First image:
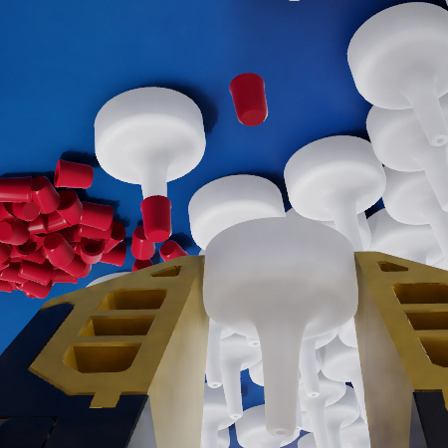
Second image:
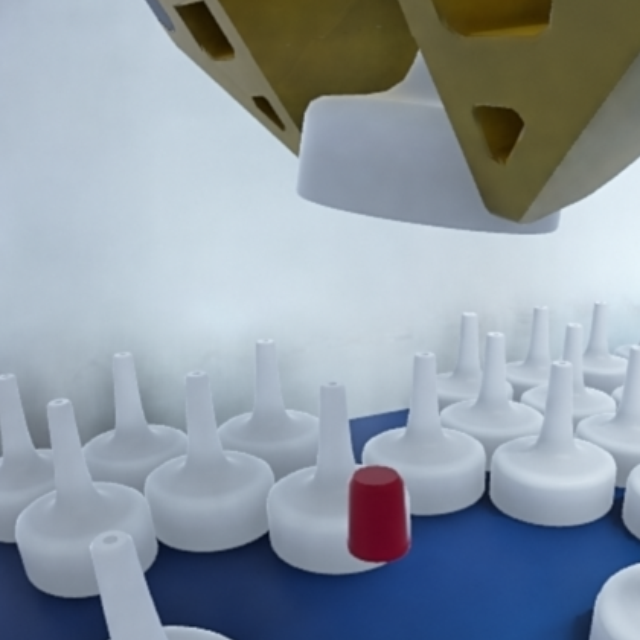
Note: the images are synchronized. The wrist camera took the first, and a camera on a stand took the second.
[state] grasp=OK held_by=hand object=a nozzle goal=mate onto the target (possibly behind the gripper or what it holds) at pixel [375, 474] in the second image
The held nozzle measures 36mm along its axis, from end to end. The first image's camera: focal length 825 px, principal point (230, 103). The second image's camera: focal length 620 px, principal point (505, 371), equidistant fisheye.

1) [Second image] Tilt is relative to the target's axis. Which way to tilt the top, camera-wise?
Away from the camera.
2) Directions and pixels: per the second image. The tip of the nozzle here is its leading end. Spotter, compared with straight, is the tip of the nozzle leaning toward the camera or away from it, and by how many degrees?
Away from the camera, 7.2°
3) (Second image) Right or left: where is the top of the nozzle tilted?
right
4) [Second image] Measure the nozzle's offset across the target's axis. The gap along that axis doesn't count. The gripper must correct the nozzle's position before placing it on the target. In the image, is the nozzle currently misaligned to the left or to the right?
To the right
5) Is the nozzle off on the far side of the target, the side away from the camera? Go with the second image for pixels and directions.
Yes
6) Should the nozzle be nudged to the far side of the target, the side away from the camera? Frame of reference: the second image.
No
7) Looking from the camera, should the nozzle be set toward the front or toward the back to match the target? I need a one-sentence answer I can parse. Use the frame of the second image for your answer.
It should be set toward the front.
